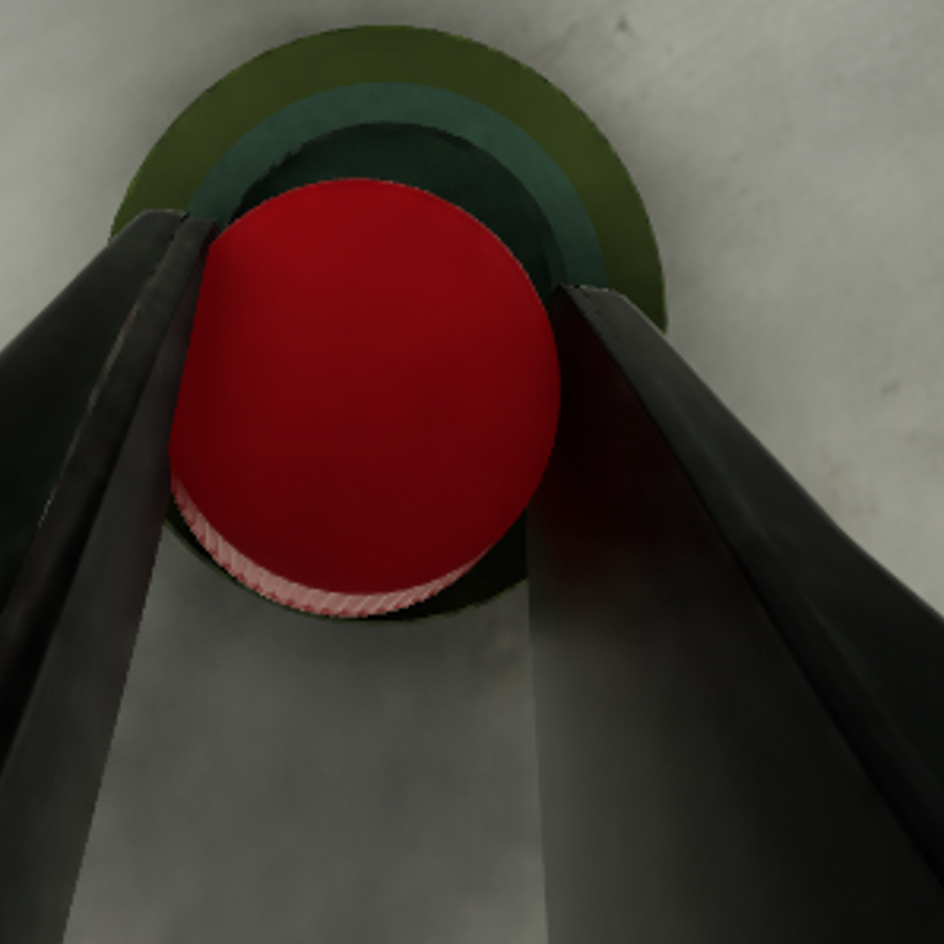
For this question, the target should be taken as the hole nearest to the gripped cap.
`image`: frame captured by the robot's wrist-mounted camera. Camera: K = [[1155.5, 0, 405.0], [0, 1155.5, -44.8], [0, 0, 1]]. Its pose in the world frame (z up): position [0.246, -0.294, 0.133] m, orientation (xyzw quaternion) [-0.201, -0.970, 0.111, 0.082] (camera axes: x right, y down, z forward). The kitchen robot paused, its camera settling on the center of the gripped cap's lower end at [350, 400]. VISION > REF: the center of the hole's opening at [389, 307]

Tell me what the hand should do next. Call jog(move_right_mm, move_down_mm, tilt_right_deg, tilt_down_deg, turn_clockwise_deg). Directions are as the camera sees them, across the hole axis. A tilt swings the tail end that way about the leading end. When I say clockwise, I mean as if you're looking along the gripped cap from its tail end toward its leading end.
jog(4.2, -7.1, -2, 21, 0)
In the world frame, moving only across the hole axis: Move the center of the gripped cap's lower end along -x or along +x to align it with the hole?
-x
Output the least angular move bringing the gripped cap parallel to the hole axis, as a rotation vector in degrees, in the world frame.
[-18, 10, 0]
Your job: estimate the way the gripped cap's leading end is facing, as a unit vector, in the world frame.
[0.17, 0.31, -0.94]
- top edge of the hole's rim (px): [390, 121]
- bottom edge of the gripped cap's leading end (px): [355, 616]
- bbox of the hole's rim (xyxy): [202, 121, 570, 508]
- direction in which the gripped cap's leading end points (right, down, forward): [-0.13, 0.57, 0.81]
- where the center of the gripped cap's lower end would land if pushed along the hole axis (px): [343, 388]
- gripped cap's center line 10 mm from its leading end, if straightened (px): [359, 417]
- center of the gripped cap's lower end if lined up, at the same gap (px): [400, 312]
